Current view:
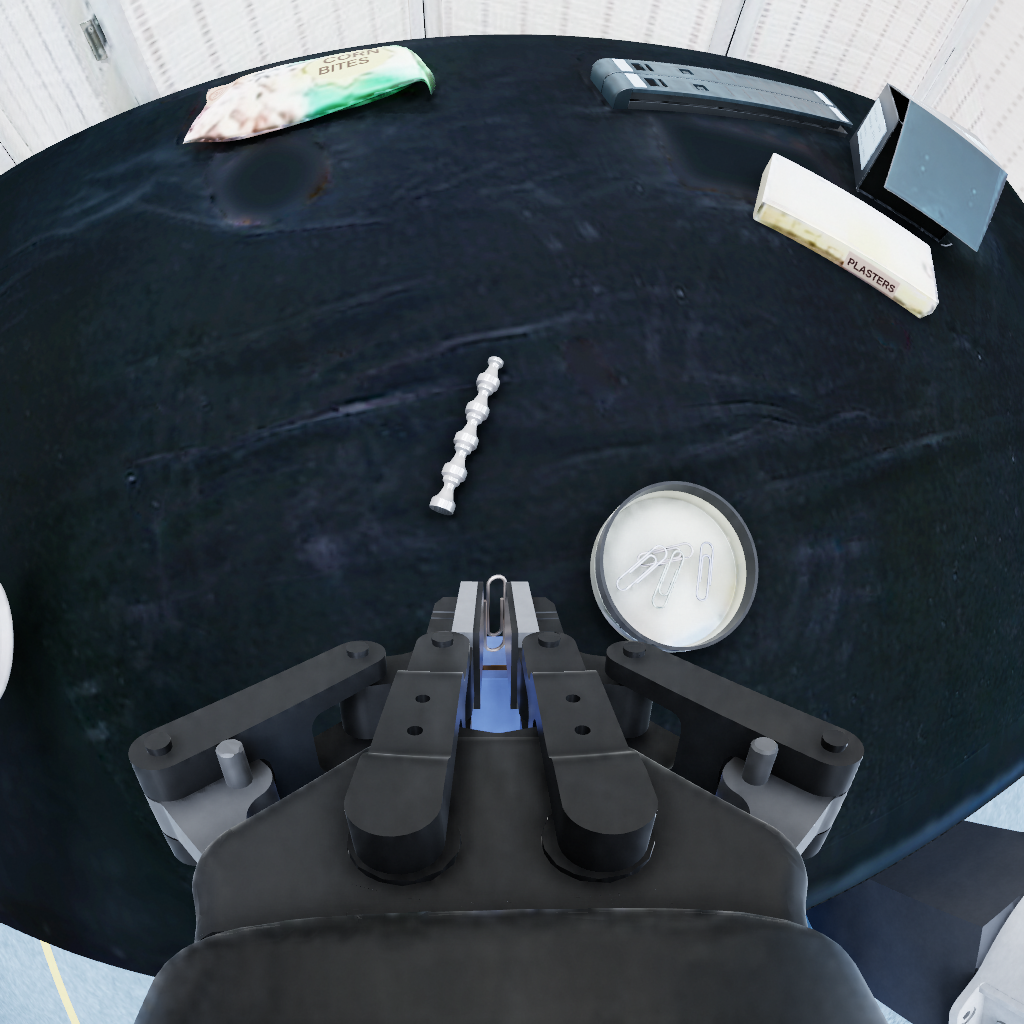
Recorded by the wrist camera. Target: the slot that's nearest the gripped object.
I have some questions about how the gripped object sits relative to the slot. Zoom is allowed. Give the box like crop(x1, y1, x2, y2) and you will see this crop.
crop(420, 570, 590, 740)
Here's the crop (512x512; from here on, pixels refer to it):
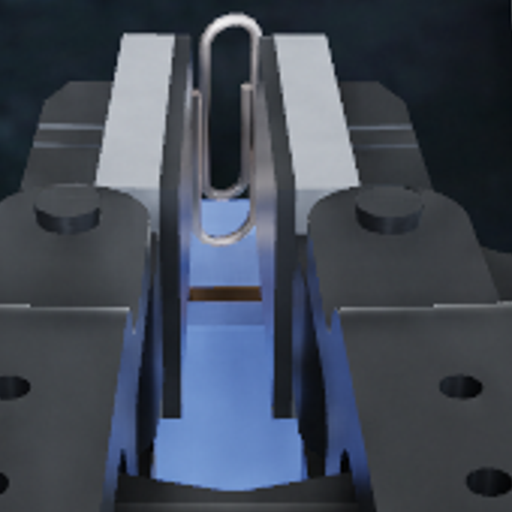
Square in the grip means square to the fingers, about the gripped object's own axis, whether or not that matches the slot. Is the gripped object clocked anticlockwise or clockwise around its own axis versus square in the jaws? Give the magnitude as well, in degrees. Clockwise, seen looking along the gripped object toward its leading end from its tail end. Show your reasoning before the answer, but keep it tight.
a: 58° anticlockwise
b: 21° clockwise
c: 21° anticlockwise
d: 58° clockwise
Across its leading end, its midline runs from (199,251) to (250,239)
Square in the fingers, that would run from (197,245) to (252,245)
So it's rolled about 21° anticlockwise
=> c
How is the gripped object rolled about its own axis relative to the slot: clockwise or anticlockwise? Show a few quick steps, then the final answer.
Across its leading end, its midline runs from (199,251) to (250,239)
Matched to the slot, that would run from (197,245) to (252,244)
So it's rolled about 20° anticlockwise
=> Anticlockwise
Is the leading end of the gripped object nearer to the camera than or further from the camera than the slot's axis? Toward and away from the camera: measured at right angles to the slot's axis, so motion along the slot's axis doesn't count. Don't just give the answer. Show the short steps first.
Leading end at (225,245), slot at (228,294)
Gap along the axis ≈ 8.0 mm
Pushed straight in, it lands at (224,308)
Its miss has a component of 14.8 px nearer to the camera
Scale that way ≈ 4.51 px/mm
Offset = 14.8 / 4.51 = 3.3 mm
=> Nearer
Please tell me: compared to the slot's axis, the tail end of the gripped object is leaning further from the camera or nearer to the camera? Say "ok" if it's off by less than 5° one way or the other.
Nearer
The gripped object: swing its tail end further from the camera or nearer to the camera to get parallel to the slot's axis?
Further
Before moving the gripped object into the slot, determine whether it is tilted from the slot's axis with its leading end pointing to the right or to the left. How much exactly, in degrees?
0°
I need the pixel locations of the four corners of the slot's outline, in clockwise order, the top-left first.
(184,287), (272,286), (274,300), (184,301)
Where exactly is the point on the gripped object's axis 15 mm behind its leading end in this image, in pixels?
(225,129)
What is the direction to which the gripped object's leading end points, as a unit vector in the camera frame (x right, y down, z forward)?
[-0.02, 0.92, 0.38]
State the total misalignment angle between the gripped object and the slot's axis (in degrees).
10
